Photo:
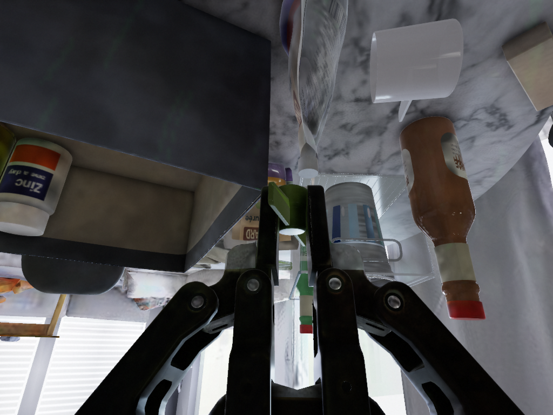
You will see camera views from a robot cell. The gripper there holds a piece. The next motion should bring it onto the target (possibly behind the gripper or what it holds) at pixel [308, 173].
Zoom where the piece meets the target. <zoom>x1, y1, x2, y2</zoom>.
<zoom>230, 160, 350, 280</zoom>
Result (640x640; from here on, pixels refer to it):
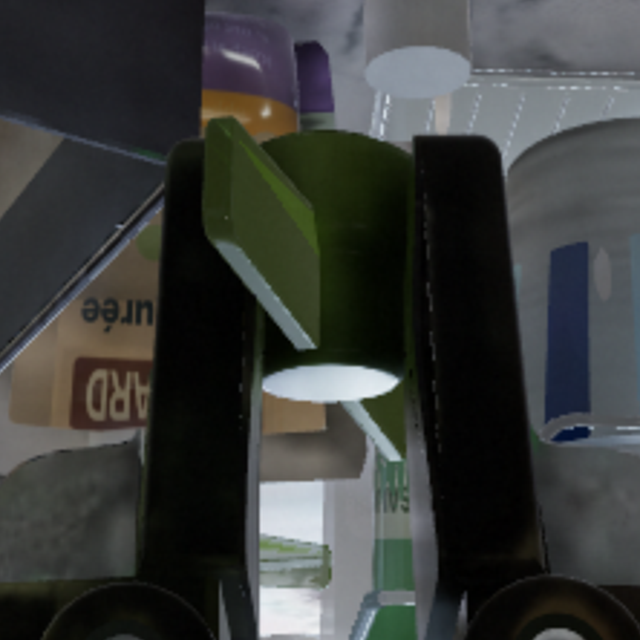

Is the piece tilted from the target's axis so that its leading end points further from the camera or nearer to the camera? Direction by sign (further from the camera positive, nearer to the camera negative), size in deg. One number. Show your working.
Leading end at (322, 160)
20 mm back along its center line: (324, 378)
If it were straight, that would be at (320, 376)
The difference has a component of 2.7 px further from the camera
At about 3.9 px/mm, that's 2.7 / 3.9 = 0.7 mm
Its tail end leans asin(0.7 / 20) = 2° that way, so its leading end points nearer to the camera
Answer: -2

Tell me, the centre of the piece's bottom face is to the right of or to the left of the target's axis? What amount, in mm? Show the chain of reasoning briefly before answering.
Leading end at (322, 160), target at (418, 73)
Gap along the axis ≈ 10.7 mm
Pushed straight on, it lands at (323, 53)
Its miss has a component of 94.6 px to the left
Scale that way ≈ 11.0 px/mm
Offset = 94.6 / 11.0 = 8.6 mm
Answer: 8.6 mm left

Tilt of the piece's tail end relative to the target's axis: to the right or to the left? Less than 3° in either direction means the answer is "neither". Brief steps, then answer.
Leading end at (322, 160)
20 mm back along its center line: (324, 378)
If it were straight, that would be at (320, 376)
The difference has a component of 3.4 px to the right
At about 12.03 px/mm, that's 3.4 / 12.03 = 0.3 mm
Its tail end leans asin(0.3 / 20) = 1° that way, so its leading end points to the left
Answer: neither

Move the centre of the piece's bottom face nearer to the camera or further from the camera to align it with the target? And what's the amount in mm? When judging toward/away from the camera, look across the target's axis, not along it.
3.9 mm further
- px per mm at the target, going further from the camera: 5.3
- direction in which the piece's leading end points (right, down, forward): [0.01, -0.93, 0.36]
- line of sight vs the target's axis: 61°
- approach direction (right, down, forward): [0.03, -0.92, 0.39]
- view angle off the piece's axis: 66°
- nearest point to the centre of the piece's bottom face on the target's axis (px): (420, 178)
